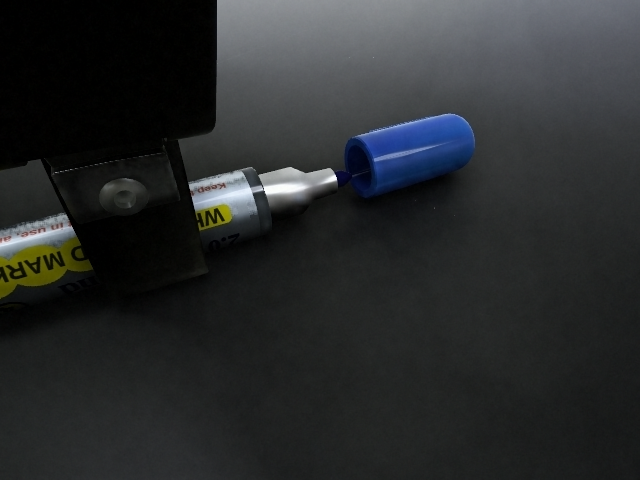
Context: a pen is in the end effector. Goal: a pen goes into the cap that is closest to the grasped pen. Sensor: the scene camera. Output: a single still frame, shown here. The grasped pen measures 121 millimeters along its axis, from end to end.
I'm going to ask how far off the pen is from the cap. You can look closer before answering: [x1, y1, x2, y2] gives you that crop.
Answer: [280, 130, 400, 250]
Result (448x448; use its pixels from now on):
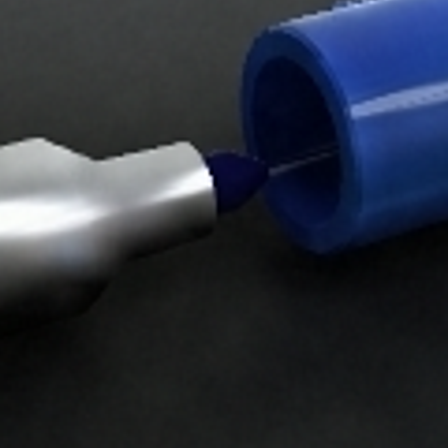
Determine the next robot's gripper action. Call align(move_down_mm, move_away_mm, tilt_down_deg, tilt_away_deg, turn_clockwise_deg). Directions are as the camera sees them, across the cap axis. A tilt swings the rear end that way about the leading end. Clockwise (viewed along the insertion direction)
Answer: align(-1.3, -1.5, 1, 0, 0)
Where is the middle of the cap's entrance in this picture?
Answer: (294, 143)
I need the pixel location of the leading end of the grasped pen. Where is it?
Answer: (267, 169)
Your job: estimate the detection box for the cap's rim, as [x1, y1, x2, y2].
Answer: [252, 56, 341, 229]
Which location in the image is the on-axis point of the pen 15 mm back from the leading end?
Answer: (87, 219)
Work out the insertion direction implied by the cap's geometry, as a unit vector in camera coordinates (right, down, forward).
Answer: [0.90, -0.30, 0.32]
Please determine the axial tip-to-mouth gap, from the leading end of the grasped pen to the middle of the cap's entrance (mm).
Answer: 2.0
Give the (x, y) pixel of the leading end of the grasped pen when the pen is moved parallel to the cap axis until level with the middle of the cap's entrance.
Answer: (290, 163)
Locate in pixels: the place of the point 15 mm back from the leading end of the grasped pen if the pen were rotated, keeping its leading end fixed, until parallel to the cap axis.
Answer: (88, 221)
